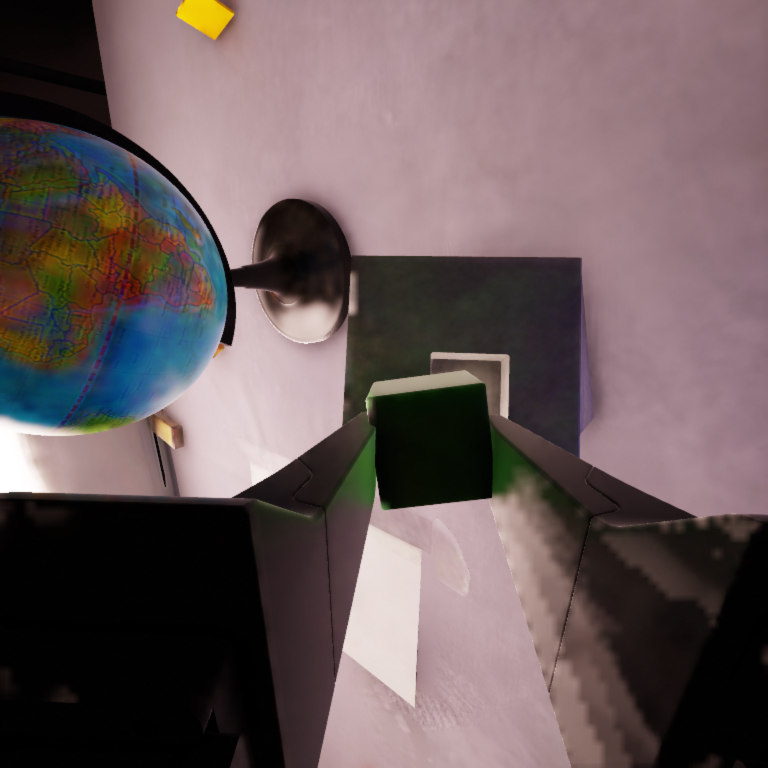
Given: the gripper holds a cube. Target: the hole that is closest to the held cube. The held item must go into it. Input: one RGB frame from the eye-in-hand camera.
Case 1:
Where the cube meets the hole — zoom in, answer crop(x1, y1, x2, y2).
crop(310, 250, 600, 540)
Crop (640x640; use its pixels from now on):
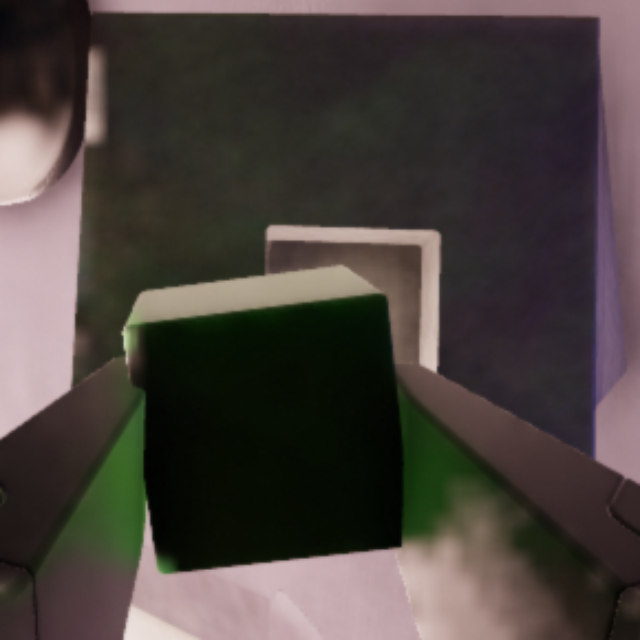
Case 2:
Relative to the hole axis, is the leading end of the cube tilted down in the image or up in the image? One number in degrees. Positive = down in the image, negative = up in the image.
-13
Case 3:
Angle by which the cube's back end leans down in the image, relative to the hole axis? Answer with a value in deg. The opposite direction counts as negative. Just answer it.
13
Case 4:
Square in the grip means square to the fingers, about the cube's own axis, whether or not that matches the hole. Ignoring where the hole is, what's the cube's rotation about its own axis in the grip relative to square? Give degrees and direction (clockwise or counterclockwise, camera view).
9° counterclockwise
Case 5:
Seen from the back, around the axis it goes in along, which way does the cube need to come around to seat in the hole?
Clockwise
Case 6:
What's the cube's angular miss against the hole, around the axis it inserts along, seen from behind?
10 degrees counterclockwise
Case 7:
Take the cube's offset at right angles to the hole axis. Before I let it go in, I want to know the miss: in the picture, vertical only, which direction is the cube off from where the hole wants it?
Down
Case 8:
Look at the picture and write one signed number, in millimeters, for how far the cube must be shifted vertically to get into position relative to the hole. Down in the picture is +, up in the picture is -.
-10 mm
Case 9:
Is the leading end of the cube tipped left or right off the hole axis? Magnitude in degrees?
3° left
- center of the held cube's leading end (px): (254, 379)
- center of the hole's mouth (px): (350, 313)
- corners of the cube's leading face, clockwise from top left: (137, 291), (346, 263), (368, 465), (165, 489)
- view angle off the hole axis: 7°
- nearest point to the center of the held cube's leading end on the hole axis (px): (372, 298)
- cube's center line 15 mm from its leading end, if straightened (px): (254, 379)
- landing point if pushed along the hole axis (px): (254, 378)
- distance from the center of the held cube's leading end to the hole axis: 19 mm
